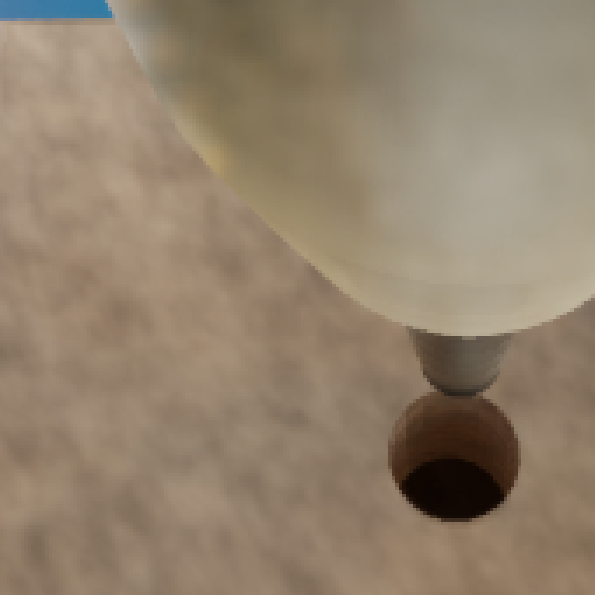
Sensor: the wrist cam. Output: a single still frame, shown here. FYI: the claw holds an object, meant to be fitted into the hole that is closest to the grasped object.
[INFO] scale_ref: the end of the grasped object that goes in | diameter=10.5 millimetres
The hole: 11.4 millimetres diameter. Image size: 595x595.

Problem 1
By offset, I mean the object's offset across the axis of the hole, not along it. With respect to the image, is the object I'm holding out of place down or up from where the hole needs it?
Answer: up
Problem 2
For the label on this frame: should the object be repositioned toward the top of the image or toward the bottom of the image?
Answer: Bottom
